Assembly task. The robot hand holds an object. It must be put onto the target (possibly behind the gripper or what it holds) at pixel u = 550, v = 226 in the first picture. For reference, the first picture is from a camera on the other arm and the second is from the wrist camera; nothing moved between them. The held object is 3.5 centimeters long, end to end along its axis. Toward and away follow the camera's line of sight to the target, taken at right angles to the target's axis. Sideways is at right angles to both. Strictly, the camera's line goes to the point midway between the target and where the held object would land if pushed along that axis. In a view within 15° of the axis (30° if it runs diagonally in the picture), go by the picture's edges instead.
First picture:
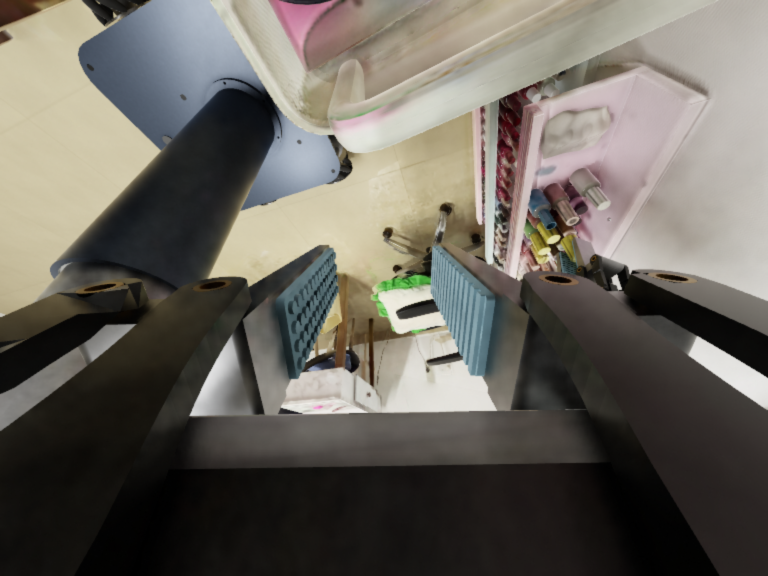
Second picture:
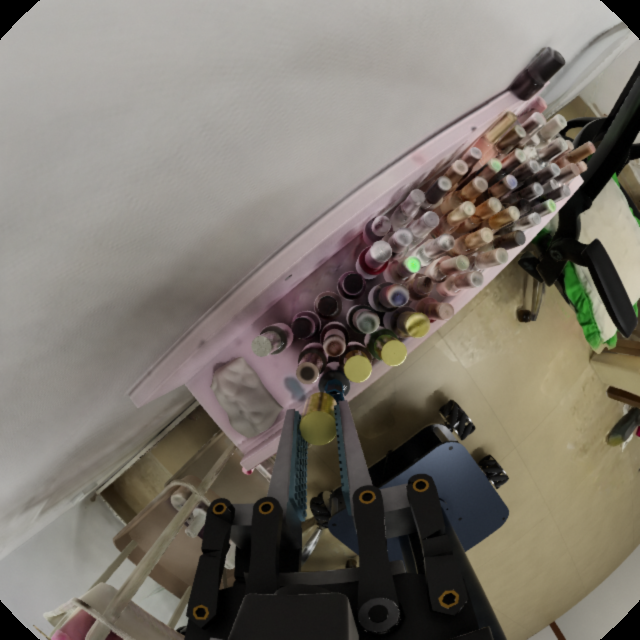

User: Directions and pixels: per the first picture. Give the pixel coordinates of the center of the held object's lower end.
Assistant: x=568, y=239
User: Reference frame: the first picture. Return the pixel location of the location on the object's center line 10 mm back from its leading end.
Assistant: x=571, y=244
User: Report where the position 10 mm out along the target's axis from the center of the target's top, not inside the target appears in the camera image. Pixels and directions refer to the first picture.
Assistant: x=553, y=230
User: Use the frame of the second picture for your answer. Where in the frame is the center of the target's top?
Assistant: x=334, y=399
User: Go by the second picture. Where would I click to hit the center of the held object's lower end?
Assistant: x=320, y=407
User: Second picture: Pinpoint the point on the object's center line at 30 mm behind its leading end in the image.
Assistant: x=318, y=425
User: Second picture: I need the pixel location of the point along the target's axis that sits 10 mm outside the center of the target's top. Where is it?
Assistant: x=333, y=403
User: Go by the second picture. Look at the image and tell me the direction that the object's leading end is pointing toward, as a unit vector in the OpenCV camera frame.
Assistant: [0.04, -0.03, 1.00]
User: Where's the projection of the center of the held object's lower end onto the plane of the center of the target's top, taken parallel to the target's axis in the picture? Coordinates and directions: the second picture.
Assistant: x=323, y=391
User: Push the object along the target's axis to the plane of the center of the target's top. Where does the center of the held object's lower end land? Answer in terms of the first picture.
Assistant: x=558, y=223
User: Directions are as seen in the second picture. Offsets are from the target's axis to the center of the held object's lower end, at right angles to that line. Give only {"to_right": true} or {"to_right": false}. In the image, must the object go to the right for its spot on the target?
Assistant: {"to_right": true}
